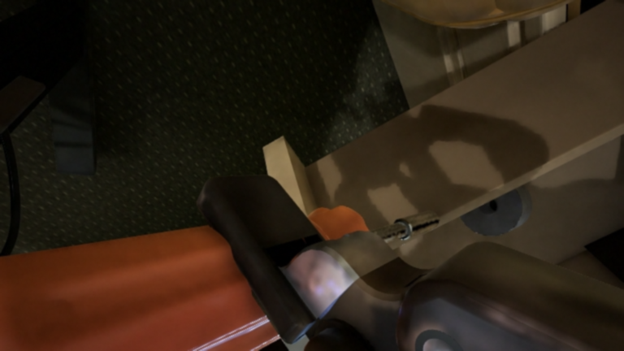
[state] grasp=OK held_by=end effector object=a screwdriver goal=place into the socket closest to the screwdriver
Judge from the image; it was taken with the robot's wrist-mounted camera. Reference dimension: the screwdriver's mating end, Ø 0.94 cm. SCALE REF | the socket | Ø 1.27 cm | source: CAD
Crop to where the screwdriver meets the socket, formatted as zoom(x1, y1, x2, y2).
zoom(400, 140, 530, 270)
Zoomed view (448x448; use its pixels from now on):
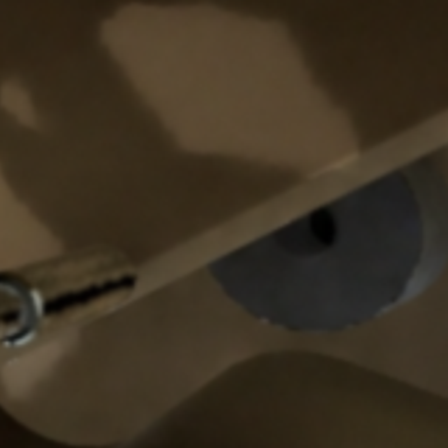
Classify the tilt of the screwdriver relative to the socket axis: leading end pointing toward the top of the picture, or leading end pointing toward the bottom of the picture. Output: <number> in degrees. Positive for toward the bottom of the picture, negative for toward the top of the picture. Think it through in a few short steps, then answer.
Leading end at (131, 266)
30 mm back along its center line: (55, 292)
If it were straight, that would be at (49, 284)
The difference has a component of 7.6 px toward the bottom of the picture
At about 7.26 px/mm, that's 7.6 / 7.26 = 1.0 mm
Its tail end leans asin(1.0 / 30) = 2° that way, so its leading end points toward the top of the picture
Final answer: -2
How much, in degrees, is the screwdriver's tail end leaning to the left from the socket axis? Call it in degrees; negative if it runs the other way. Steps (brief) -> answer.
Leading end at (131, 266)
30 mm back along its center line: (55, 292)
If it were straight, that would be at (49, 284)
The difference has a component of 5.4 px to the right
At about 6.93 px/mm, that's 5.4 / 6.93 = 0.8 mm
Its tail end leans asin(0.8 / 30) = 2° that way, so its leading end points to the left
Final answer: -2
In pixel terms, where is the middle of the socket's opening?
(303, 228)
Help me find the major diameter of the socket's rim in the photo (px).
64
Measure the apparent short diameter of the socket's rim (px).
57
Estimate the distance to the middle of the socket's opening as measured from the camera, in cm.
29.1 cm
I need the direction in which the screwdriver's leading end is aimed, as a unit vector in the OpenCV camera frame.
[0.63, -0.02, 0.77]
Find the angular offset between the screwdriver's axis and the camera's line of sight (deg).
21
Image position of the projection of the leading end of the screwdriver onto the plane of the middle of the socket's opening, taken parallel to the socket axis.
(296, 231)
